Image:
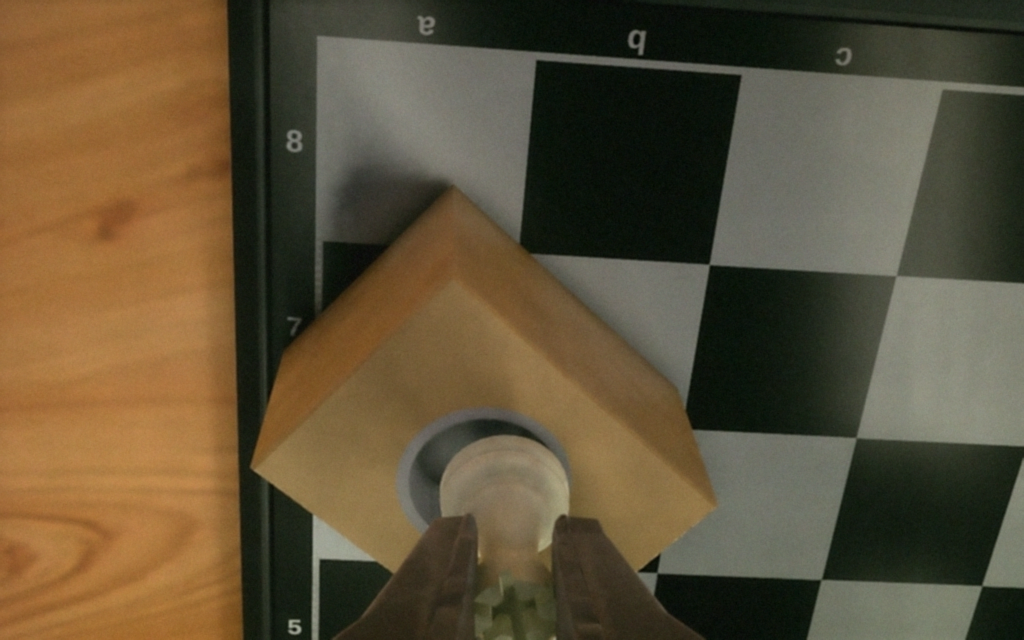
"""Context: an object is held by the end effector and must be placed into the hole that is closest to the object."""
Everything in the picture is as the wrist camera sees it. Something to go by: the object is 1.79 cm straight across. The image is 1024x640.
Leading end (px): (503, 488)
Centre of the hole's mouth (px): (484, 483)
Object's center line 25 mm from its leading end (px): (513, 605)
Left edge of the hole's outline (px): (408, 487)
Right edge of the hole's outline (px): (559, 479)
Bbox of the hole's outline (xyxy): [409, 419, 558, 544]
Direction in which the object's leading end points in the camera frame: [-0.05, -0.43, 0.90]
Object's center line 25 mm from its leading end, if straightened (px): (511, 605)
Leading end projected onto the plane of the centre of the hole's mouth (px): (503, 478)
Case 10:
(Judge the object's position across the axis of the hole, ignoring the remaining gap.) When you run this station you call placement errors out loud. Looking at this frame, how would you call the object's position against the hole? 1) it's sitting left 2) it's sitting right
2
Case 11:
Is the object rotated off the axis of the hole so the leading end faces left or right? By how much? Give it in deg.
0 degrees
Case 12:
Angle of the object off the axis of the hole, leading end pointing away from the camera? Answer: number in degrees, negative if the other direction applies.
0
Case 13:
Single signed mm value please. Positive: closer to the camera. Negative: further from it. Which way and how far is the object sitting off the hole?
0.6
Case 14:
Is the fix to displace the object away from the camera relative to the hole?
Yes
